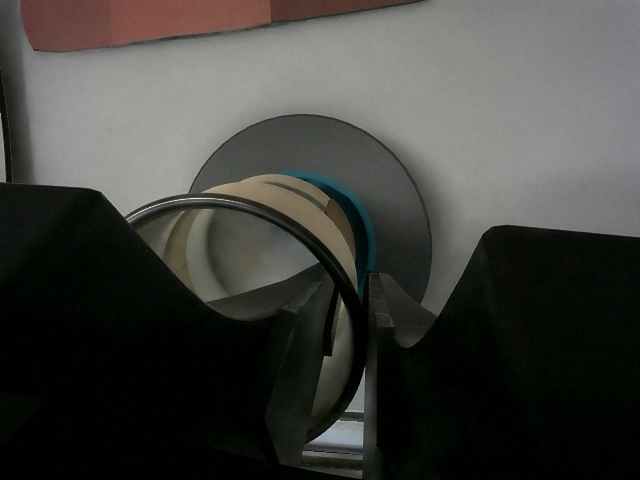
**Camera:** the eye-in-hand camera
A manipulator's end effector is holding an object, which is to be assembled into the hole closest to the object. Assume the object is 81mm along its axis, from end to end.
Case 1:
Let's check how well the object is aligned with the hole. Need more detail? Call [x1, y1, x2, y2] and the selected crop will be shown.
[130, 90, 450, 410]
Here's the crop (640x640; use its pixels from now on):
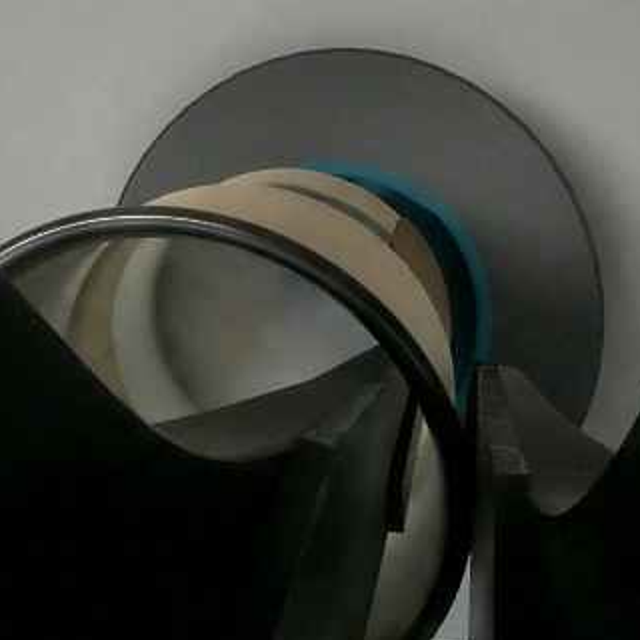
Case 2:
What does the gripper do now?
Tilt the object's tail end 15° up in the image and 5° farther from the camera, pivoting on its leading end. Shift the object 2.2 mm down in the image and 3.2 mm closer to the camera. Then push it straight in.
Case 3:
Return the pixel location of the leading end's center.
[296, 315]
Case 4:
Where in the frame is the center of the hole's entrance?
[329, 317]
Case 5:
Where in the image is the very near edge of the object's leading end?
[434, 280]
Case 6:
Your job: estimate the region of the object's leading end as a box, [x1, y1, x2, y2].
[158, 172, 439, 444]
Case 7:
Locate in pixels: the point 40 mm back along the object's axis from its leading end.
[251, 384]
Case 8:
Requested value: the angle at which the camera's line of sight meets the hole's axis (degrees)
19°
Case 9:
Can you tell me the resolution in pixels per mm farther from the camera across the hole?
4.0
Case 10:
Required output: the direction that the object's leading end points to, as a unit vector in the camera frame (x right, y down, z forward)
[0.11, -0.29, 0.95]
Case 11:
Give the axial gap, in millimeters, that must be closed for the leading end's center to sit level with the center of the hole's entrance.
13.0 mm
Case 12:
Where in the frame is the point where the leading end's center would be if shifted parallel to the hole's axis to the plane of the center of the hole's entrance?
[315, 311]
